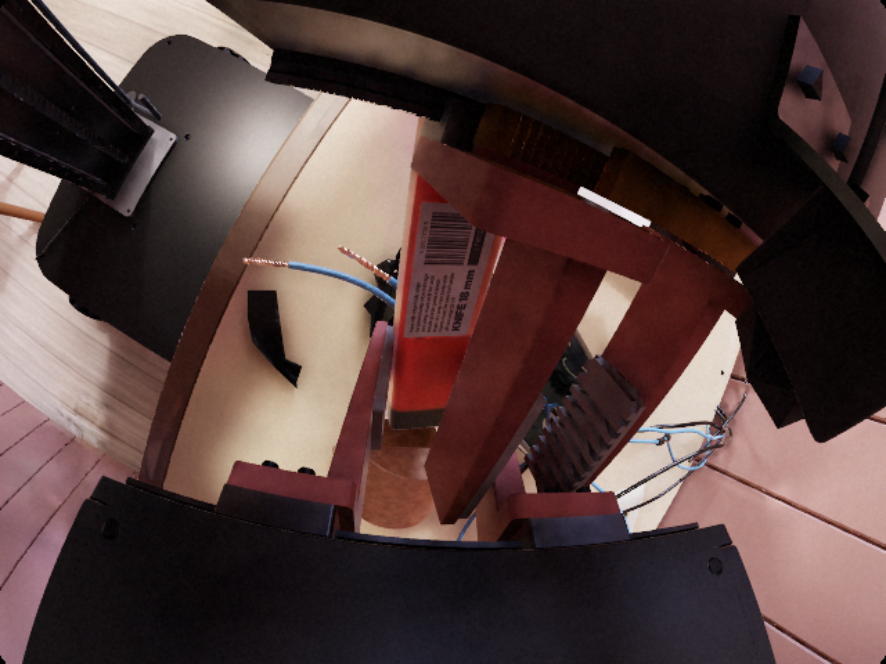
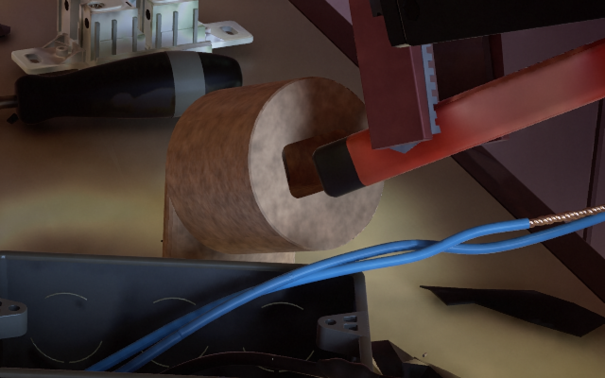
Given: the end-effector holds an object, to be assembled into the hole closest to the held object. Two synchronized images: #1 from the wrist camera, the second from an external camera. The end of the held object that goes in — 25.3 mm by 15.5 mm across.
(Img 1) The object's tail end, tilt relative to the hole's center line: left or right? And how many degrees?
6 deg left
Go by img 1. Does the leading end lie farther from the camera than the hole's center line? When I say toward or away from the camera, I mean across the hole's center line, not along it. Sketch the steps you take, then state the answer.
Img 1: leading end at [416, 415], hole at [410, 433]
Img 2: leading end at [340, 167], hole at [319, 163]
Let g be the gap along the axis, d the offset away from img 1's camera, and s the offset to the right in img 1
s ≈ -0.8 mm
In img 1 it looks 7.9 mm out along the axis: 0.72 g + 0.7 d = 7.9
In img 2 it looks 1.8 mm across the axis (down is positive): 0.96 d - 0.29 s = 1.8
Solving: g = 9.4 mm, d = 1.6 mm
Answer: Yes
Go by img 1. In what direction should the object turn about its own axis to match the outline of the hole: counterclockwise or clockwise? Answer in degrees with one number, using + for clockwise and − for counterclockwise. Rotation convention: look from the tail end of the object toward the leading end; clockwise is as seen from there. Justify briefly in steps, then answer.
Across its leading end, its midline runs from [388, 418] to [442, 413]
Matched to the hole, that would run from [388, 417] to [442, 414]
So it's rolled about 2° counterclockwise
Answer: 2
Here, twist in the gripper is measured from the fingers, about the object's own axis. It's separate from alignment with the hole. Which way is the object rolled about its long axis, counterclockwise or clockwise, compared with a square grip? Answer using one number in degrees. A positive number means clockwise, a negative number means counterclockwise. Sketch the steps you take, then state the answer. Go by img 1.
Across its leading end, its midline runs from [388, 418] to [442, 413]
Square in the fingers, that would run from [388, 412] to [443, 418]
So it's rolled about 13° counterclockwise
Answer: -13
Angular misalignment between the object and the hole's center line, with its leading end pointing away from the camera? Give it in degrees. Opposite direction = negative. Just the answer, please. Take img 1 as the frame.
15
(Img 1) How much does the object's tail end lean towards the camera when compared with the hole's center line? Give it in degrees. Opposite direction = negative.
15
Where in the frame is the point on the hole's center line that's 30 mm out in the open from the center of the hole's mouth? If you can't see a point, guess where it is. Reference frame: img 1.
[431, 383]
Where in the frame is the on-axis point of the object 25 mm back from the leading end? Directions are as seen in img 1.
[423, 379]
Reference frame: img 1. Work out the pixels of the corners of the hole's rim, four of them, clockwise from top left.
[380, 418], [433, 422], [441, 448], [384, 445]
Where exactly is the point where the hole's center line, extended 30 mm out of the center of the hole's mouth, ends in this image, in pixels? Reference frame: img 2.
[384, 157]
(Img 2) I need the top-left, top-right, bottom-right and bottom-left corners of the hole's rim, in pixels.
[279, 146], [346, 126], [358, 179], [291, 200]
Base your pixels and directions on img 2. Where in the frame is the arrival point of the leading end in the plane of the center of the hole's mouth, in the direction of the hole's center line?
[320, 169]
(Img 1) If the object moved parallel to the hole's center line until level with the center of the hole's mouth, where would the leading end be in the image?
[410, 430]
